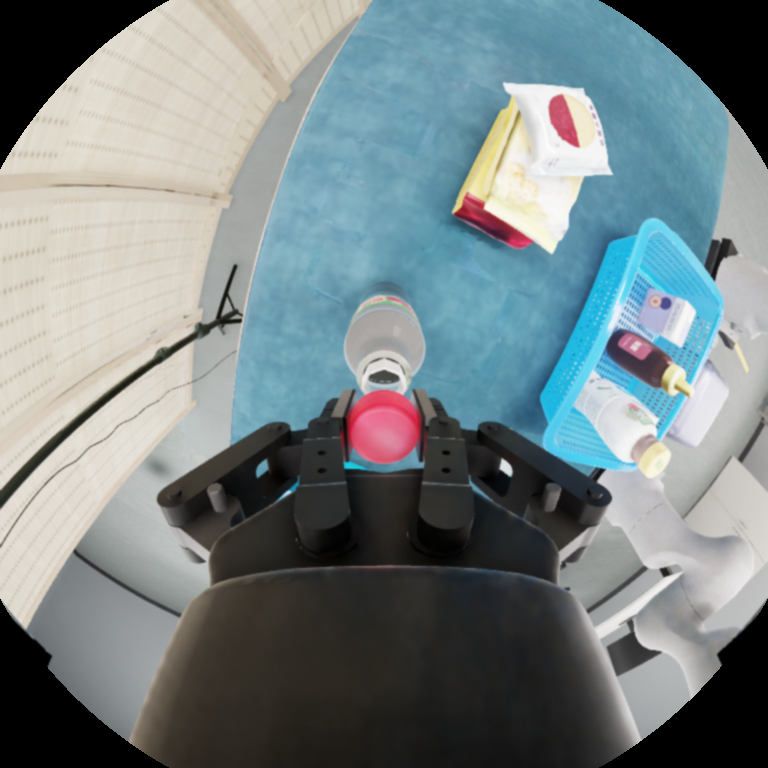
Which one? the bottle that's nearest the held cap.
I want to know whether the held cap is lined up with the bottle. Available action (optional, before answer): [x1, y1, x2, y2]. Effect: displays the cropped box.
[300, 340, 430, 470]
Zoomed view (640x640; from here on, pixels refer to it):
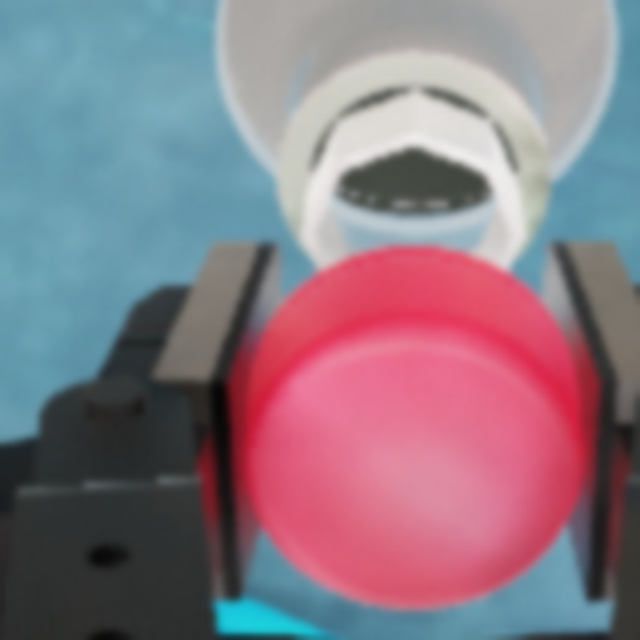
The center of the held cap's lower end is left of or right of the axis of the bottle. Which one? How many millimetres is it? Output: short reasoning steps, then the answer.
Leading end at [413, 395], bottle at [413, 234]
Gap along the axis ≈ 31.9 mm
Pushed straight on, it lands at [415, 239]
Its miss has a component of 2.5 px right
Scale that way ≈ 8.86 px/mm
Offset = 2.5 / 8.86 = 0.3 mm
Final answer: right, 0.3 mm
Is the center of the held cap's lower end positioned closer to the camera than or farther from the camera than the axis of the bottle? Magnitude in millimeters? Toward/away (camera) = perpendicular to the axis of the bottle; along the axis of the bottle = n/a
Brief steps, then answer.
Leading end at [413, 395], bottle at [413, 234]
Gap along the axis ≈ 31.9 mm
Pushed straight on, it lands at [415, 239]
Its miss has a component of 5.0 px farther from the camera
Scale that way ≈ 7.86 px/mm
Offset = 5.0 / 7.86 = 0.6 mm
Final answer: farther, 0.6 mm
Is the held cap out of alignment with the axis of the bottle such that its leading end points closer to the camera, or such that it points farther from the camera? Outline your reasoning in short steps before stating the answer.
If it were straight, the held cap would be seen about 33° from end-on
It's seen about 26° from end-on
Its tail end leans 33 - 26 = 7° closer to the camera, so its leading end points farther from the camera
Final answer: farther
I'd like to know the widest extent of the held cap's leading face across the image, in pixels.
324 px
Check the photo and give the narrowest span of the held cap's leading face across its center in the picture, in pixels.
288 px
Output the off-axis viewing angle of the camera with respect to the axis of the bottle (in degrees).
27°
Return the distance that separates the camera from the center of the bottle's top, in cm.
16.9 cm
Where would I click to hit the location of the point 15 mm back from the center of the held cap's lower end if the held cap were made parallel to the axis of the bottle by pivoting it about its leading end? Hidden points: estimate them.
[412, 491]
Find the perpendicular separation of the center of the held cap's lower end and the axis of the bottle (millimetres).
0.7 mm
